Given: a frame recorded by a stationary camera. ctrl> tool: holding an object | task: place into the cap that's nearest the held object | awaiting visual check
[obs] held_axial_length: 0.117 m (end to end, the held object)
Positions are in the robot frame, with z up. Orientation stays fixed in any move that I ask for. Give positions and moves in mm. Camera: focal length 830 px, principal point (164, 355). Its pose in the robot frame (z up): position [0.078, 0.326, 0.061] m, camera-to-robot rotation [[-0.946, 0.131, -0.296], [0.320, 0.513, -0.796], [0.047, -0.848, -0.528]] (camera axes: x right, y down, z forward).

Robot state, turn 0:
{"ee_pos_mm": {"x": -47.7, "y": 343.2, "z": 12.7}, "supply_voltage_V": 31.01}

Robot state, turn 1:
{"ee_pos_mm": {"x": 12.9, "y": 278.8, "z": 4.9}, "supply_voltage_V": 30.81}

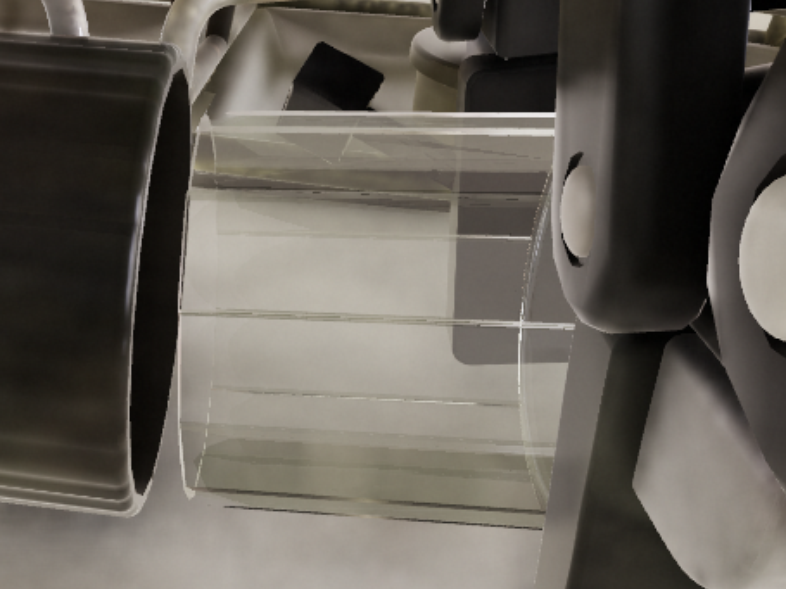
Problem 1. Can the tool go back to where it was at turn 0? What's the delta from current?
{"x": -60.6, "y": 64.4, "z": 7.8}

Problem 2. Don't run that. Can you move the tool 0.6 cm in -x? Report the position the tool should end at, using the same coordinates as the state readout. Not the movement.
{"x": 6.9, "y": 278.8, "z": 4.9}

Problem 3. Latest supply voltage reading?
30.81 V
